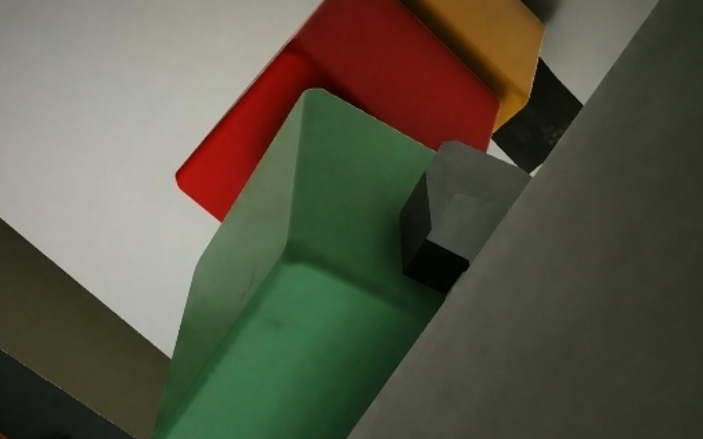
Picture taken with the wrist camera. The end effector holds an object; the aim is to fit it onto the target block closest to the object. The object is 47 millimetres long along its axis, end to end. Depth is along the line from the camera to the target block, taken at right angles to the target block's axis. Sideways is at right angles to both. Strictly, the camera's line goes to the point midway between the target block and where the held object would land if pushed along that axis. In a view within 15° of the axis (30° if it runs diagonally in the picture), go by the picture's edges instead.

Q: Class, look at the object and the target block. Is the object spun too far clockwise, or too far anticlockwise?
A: anticlockwise

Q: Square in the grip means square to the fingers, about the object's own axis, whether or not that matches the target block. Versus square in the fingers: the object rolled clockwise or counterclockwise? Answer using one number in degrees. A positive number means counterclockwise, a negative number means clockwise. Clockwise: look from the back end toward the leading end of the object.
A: -6

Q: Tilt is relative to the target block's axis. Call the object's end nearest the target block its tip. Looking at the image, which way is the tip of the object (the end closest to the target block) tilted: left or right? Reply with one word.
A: left

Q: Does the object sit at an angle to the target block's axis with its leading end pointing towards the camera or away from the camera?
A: Away

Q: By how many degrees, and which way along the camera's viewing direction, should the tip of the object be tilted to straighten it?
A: 7° toward the camera

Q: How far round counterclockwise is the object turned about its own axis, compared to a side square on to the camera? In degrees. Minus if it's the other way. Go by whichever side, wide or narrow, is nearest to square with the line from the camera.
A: -31
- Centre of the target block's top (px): [313, 196]
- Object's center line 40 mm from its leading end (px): [356, 385]
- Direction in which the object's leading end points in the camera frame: [-0.03, -0.63, 0.78]
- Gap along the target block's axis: 9.3 mm
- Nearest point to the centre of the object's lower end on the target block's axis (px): [299, 221]
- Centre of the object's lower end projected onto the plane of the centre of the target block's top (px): [369, 206]
